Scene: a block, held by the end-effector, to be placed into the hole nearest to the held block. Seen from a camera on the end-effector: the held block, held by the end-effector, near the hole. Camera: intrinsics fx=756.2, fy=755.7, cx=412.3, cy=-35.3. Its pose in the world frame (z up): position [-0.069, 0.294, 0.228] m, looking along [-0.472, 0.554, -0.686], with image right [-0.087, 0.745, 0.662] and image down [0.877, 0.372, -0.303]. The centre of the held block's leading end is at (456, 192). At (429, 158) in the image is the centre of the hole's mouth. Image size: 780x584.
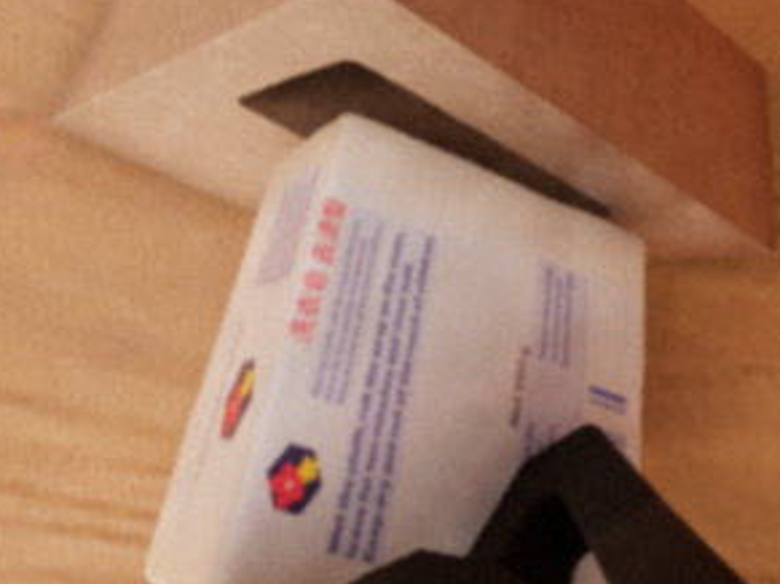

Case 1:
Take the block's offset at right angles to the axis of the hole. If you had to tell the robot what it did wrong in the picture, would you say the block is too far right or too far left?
I'd say it's too far right.
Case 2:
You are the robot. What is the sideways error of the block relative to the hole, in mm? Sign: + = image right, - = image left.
+6.8 mm
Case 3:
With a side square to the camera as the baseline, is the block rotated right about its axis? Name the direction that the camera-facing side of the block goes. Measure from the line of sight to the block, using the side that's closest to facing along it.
Yes
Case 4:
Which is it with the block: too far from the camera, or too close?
Too far from the camera, 8.0 mm.
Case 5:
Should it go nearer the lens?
Yes
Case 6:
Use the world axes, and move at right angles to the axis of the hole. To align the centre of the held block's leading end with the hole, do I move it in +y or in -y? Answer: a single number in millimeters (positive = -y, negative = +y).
+10.2
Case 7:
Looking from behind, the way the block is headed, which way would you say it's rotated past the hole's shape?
Counterclockwise.
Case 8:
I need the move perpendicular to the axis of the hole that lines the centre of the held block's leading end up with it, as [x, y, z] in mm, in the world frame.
[-1.6, -10.2, 1.6]
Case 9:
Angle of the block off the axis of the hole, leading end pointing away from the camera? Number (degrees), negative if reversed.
+2
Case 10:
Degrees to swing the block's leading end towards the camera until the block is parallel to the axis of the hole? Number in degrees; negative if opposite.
+2
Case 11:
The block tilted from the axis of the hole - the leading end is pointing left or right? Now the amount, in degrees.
1 deg left
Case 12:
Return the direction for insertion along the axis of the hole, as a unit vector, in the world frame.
[-0.99, 0.16, 0.00]
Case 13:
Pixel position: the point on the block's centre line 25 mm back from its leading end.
(436, 318)
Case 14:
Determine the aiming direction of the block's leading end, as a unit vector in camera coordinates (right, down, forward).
[0.19, -0.79, 0.58]
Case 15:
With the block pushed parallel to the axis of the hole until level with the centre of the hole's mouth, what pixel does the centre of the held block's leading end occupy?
(459, 178)
